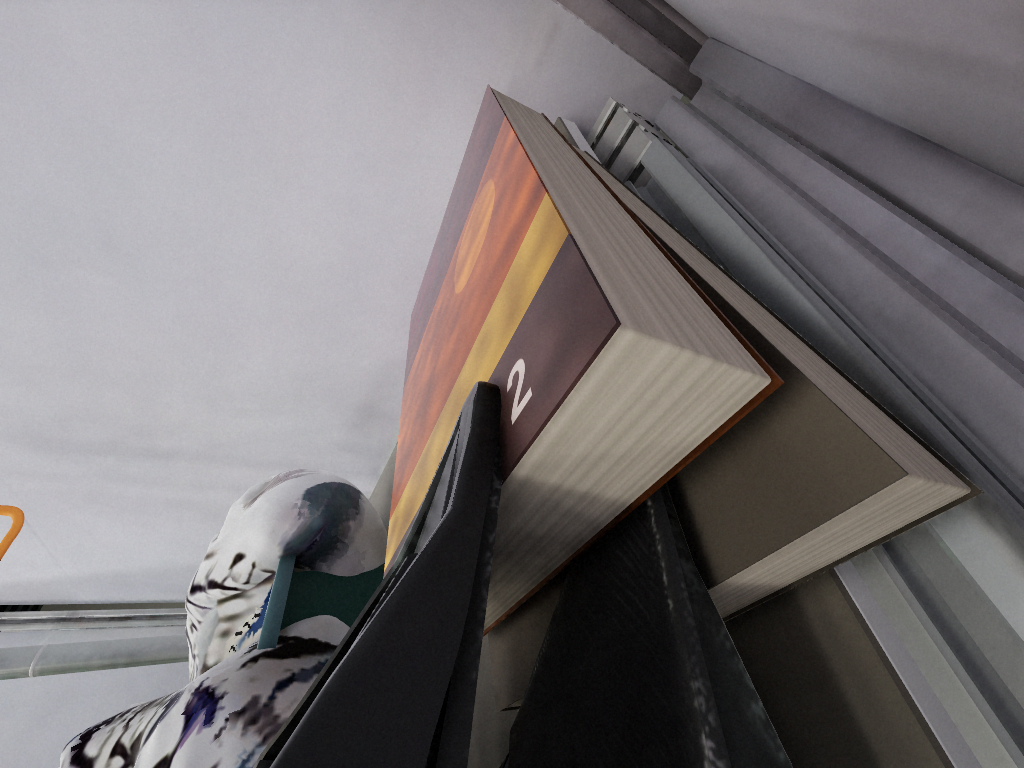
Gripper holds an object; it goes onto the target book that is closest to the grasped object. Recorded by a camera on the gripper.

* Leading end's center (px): (509, 336)
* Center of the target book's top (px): (526, 355)
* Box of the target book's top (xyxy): [454, 127, 910, 715]
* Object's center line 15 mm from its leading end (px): (474, 326)
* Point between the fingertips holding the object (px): (537, 439)
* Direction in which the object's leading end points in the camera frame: [0.90, 0.22, 0.37]
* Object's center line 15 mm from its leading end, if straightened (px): (475, 326)
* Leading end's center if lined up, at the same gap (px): (510, 351)
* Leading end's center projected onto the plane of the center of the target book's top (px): (524, 340)
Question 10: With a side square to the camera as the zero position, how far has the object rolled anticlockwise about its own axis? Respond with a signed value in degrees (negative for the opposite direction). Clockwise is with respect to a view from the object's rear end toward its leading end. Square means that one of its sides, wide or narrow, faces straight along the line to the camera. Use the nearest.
-33
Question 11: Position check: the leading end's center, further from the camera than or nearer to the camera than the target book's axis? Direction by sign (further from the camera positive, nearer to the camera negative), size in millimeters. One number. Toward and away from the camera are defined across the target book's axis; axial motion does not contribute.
+5.2
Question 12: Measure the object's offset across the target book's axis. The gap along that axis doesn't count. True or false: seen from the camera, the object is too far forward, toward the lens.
False
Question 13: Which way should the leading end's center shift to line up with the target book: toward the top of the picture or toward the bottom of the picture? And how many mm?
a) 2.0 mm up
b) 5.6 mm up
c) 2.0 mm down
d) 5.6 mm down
d
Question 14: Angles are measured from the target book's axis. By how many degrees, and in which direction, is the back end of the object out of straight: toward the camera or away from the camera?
3°, away from the camera
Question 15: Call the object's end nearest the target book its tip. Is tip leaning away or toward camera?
toward
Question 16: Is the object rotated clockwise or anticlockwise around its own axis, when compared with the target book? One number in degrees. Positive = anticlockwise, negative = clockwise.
-1
